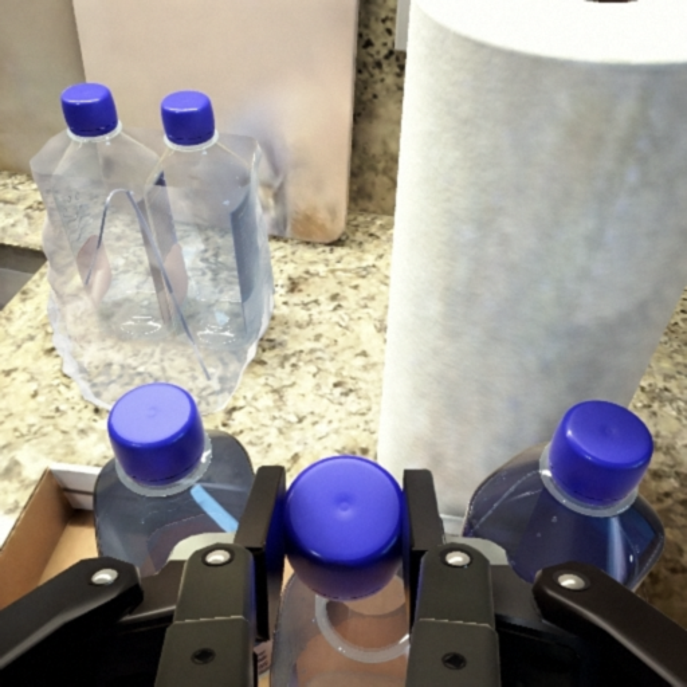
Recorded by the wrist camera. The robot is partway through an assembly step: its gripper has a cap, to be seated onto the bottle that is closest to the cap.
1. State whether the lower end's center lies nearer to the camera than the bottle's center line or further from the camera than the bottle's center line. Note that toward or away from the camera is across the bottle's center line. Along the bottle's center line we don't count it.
Nearer

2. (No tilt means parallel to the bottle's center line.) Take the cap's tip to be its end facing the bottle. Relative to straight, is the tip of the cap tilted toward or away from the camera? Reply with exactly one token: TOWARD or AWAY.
AWAY

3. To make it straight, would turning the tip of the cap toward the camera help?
Yes
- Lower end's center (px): [345, 545]
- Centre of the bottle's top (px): [373, 574]
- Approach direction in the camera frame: [-0.01, 0.71, 0.70]
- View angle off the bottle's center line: 26.5 degrees
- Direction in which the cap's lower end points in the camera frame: [0.02, 0.64, 0.77]
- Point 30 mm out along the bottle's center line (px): [377, 517]

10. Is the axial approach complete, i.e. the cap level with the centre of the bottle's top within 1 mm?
No
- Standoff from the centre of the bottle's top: 20.4 mm
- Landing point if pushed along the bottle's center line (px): [345, 582]
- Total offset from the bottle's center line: 8.2 mm
